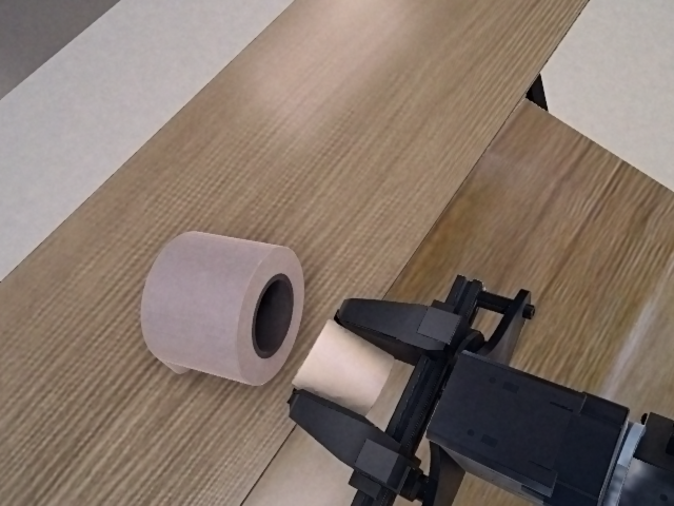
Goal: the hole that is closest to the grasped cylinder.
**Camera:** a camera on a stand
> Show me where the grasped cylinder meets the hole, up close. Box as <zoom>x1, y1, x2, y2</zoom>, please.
<zoom>210, 220, 420, 430</zoom>
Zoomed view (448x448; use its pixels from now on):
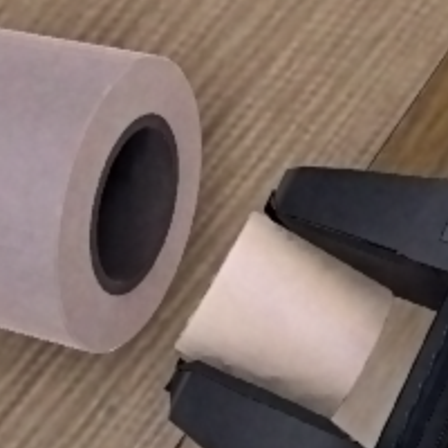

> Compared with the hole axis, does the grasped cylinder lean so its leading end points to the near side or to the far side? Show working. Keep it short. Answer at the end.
If it were straight, the grasped cylinder would be seen about 68° from end-on
It's seen about 91° from end-on
Its tail end leans 91 - 68 = 23° to the far side, so its leading end points to the near side
=> Near side
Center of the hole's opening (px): [137, 204]
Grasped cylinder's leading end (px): [213, 277]
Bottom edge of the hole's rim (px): [118, 282]
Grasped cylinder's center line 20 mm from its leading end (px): [306, 332]
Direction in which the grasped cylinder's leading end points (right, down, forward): [-0.86, -0.50, 0.03]
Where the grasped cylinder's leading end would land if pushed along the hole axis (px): [129, 257]
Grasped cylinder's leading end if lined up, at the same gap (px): [221, 223]
